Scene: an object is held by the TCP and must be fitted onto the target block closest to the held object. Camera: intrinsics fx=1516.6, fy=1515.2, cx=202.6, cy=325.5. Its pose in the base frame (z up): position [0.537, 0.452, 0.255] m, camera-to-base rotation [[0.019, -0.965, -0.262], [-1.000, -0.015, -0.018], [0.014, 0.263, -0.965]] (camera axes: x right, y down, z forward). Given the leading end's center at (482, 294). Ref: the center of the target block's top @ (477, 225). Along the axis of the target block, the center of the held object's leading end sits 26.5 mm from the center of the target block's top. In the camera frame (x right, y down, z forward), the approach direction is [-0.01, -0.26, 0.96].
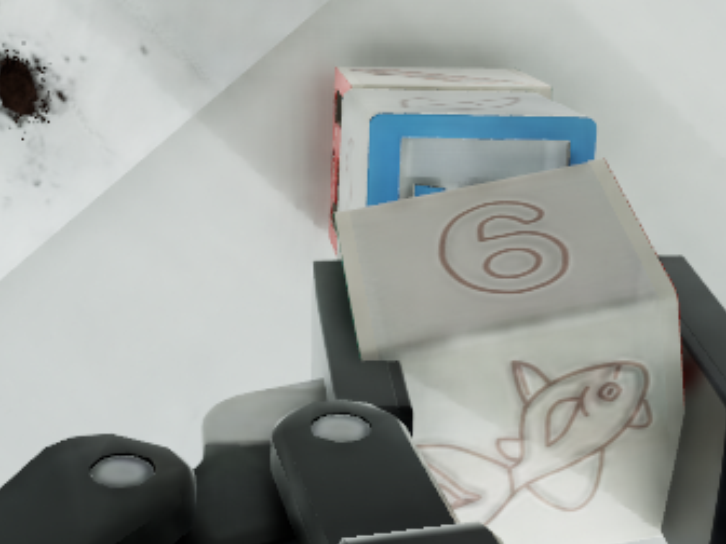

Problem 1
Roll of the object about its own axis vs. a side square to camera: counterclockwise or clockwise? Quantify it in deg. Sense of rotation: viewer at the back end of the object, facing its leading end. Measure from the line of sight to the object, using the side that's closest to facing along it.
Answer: clockwise, 9°

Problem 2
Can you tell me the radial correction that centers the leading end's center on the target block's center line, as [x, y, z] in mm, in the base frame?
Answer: [2.8, -4.3, 0.0]

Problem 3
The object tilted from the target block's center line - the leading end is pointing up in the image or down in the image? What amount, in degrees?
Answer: up, 17°

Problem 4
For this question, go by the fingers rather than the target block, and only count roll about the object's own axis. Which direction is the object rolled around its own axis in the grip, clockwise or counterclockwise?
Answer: counterclockwise

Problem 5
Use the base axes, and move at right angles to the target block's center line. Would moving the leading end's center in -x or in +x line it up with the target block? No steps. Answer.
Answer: +x

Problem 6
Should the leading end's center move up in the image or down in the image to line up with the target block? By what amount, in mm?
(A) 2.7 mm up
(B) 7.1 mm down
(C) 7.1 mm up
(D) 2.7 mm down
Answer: A

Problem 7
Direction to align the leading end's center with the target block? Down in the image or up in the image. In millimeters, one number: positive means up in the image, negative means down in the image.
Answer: 2.7

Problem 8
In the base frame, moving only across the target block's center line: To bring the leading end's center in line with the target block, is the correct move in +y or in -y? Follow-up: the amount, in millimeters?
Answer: -y, 4.3 mm

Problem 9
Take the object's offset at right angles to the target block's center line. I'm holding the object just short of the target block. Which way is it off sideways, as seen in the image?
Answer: Left.

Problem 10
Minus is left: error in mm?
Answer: -4.3 mm

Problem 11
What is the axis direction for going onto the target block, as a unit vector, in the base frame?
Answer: [0.00, 0.00, -1.00]

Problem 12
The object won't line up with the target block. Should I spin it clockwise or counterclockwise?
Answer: Spin it 14° clockwise.

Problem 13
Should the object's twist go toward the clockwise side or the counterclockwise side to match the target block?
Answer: clockwise

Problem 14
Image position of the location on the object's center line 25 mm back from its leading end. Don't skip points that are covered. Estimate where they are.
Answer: (525, 421)

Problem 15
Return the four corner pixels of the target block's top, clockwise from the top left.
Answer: (369, 112), (600, 116), (581, 334), (358, 331)

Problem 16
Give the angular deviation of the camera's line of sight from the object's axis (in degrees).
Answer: 33°

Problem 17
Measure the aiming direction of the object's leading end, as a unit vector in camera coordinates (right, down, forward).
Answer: [-0.02, -0.53, 0.85]

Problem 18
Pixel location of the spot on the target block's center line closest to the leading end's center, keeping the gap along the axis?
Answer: (521, 271)

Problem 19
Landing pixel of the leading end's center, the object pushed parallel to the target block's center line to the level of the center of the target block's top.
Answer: (444, 246)
